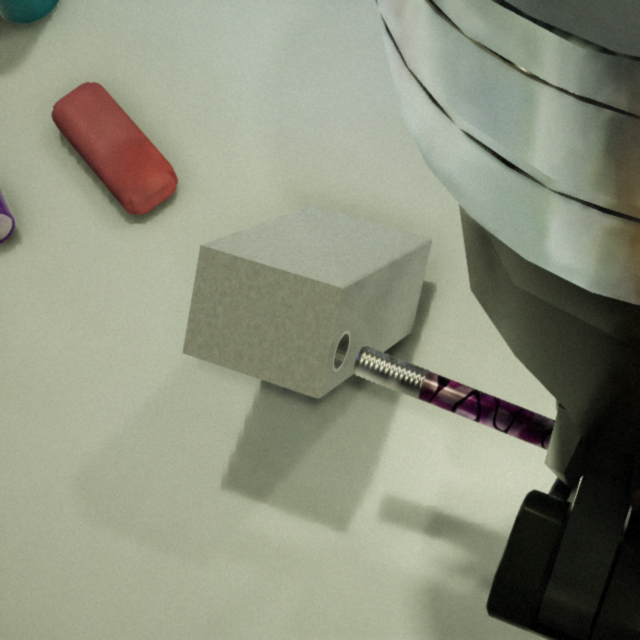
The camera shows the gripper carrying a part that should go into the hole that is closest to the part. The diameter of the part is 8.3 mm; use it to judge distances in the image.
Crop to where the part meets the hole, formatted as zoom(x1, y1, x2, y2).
zoom(310, 270, 490, 450)
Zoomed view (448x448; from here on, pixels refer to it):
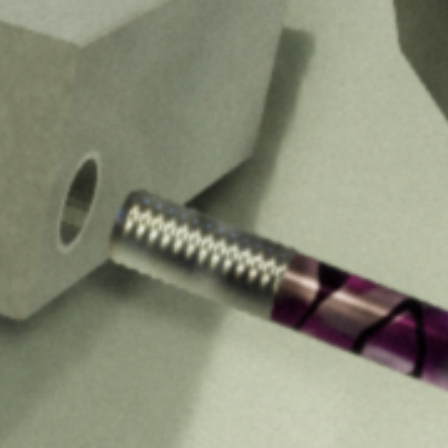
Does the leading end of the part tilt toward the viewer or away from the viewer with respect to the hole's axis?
Toward
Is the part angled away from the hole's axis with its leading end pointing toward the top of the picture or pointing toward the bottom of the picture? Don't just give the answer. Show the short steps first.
Leading end at (120, 222)
30 mm back along its center line: (385, 327)
If it were straight, that would be at (387, 308)
The difference has a component of 18.7 px toward the bottom of the picture
At about 9.68 px/mm, that's 18.7 / 9.68 = 1.9 mm
Its back end leans asin(1.9 / 30) = 4° that way, so its leading end points toward the top of the picture
Answer: Up
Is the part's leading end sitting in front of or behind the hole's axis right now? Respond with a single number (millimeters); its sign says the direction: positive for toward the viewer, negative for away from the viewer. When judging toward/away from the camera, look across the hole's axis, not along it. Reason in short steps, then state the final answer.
Leading end at (120, 222), hole at (78, 202)
Gap along the axis ≈ 6.6 mm
Pushed straight in, it lands at (63, 204)
Its miss has a component of 13.7 px toward the viewer
Scale that way ≈ 2.73 px/mm
Offset = 13.7 / 2.73 = 5.0 mm
Answer: +5.0
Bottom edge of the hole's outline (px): (64, 245)
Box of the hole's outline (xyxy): [59, 158, 97, 245]
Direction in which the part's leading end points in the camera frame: [-0.91, -0.36, 0.20]
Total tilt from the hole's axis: 8°
